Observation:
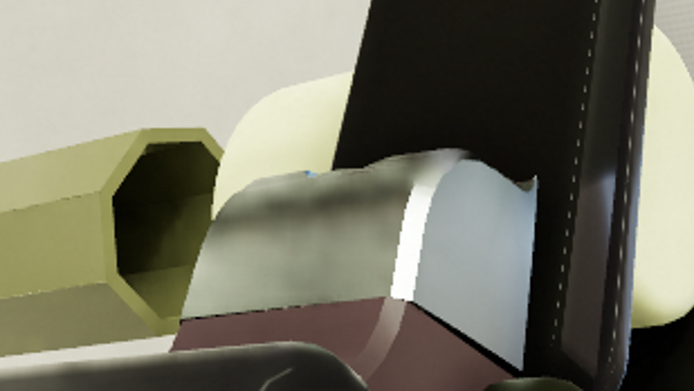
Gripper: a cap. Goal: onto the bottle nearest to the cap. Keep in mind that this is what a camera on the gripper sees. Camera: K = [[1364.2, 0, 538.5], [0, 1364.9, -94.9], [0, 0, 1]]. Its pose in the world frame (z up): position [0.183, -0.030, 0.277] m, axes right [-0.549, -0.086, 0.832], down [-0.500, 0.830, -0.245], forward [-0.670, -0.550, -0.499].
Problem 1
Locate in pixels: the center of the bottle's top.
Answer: (183, 228)
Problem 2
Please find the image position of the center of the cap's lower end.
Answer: (304, 225)
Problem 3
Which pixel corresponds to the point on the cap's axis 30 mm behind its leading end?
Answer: (600, 169)
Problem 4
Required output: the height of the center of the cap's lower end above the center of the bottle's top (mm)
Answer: 17.6 mm
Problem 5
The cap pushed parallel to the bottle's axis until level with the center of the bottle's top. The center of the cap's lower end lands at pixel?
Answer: (166, 249)
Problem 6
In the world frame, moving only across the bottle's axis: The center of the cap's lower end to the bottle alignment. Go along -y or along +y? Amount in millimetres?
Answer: -y, 2.5 mm
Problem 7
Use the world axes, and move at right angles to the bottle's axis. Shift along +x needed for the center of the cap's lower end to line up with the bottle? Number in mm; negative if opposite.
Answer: -1.4
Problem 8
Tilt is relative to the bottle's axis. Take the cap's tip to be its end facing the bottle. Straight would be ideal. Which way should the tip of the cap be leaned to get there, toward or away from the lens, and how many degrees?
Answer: Away from the lens, 3.1°
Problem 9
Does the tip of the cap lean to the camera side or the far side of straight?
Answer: It leans to the camera side, by 3.1°.
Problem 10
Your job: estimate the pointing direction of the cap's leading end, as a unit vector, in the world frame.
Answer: [0.04, 0.03, -1.00]
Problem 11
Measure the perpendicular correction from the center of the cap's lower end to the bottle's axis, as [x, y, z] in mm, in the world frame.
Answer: [-1.4, -2.5, 0.0]
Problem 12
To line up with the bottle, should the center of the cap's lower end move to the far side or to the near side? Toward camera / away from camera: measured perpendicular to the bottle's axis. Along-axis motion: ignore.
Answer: Far side
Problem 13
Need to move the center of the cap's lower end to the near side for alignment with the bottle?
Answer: No
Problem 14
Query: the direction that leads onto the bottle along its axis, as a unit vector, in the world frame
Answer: [0.00, 0.00, -1.00]
